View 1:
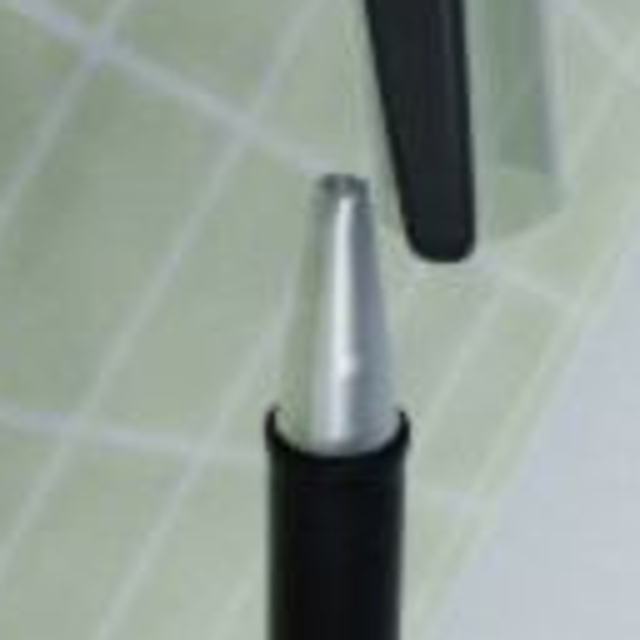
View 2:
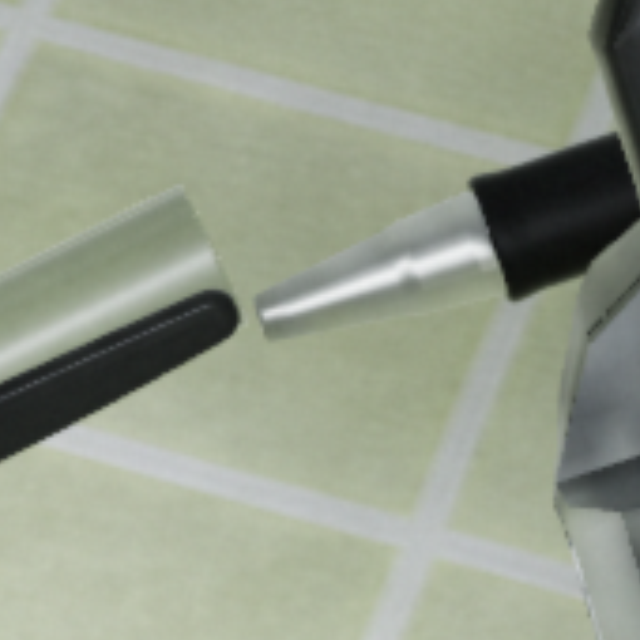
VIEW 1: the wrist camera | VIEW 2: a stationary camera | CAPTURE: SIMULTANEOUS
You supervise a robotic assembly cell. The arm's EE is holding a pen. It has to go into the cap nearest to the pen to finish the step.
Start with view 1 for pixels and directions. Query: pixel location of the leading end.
(341, 183)
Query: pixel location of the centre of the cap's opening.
(470, 201)
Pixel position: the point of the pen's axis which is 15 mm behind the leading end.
(337, 417)
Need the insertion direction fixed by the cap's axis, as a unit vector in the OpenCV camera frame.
[-0.13, -0.92, -0.36]
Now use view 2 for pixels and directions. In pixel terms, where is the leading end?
(259, 320)
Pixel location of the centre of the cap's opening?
(214, 253)
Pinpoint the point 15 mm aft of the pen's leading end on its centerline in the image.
(482, 243)
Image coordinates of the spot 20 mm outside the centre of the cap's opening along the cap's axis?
(503, 112)
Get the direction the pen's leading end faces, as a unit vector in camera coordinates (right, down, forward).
[-0.95, 0.32, 0.05]
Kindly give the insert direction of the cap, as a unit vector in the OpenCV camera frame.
[-0.89, 0.44, 0.09]
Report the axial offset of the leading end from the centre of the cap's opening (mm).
0.5 mm
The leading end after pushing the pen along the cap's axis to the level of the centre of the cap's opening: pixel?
(251, 323)
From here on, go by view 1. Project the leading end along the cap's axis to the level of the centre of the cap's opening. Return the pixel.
(339, 174)
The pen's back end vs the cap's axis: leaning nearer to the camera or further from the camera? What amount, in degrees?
Further, 1°
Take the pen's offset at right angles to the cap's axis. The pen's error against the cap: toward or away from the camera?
Away
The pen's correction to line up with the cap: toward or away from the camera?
Toward
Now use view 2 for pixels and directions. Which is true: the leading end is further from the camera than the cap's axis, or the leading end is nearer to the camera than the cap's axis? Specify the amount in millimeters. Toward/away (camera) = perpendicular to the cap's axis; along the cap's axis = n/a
Further, 6.7 mm
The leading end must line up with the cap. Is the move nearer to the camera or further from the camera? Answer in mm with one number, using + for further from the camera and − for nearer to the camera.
-6.7
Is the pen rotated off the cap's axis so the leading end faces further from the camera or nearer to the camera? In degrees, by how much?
Nearer, 3°
